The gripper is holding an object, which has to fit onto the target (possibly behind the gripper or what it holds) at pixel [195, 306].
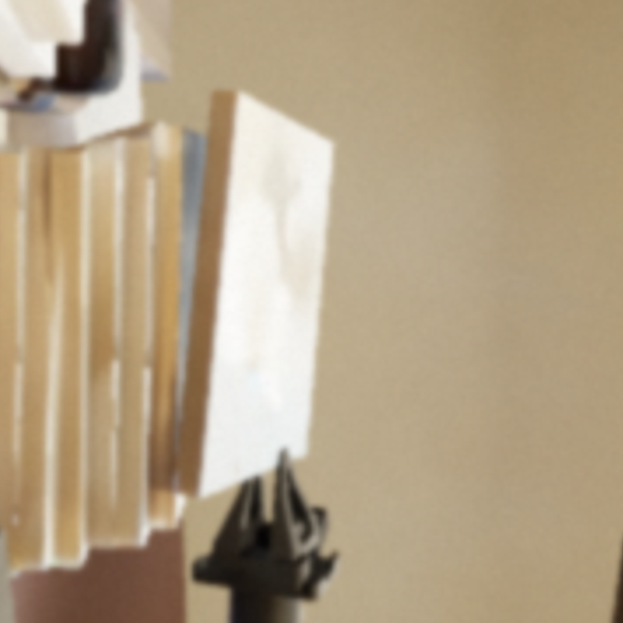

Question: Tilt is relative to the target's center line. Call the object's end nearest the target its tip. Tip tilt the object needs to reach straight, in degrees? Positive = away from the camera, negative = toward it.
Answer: -16°
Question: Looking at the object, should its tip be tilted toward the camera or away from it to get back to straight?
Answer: toward
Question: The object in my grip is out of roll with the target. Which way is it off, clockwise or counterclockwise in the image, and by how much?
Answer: Clockwise, by 6°.
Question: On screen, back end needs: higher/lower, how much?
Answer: Higher, 4°
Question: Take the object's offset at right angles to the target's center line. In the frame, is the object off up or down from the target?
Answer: up
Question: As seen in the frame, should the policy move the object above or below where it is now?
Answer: Below
